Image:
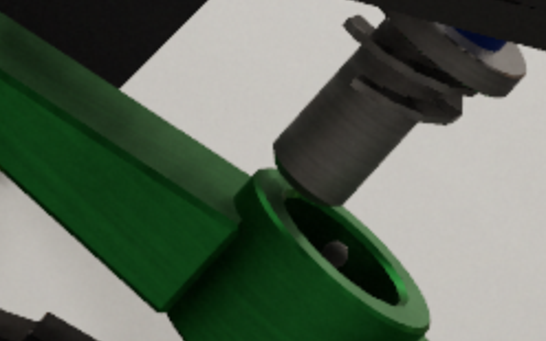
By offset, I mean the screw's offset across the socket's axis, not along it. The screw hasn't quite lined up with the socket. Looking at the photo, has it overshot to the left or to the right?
It has overshot to the left.
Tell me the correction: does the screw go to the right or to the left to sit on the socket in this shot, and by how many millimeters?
To the right, 10 millimeters
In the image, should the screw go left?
No
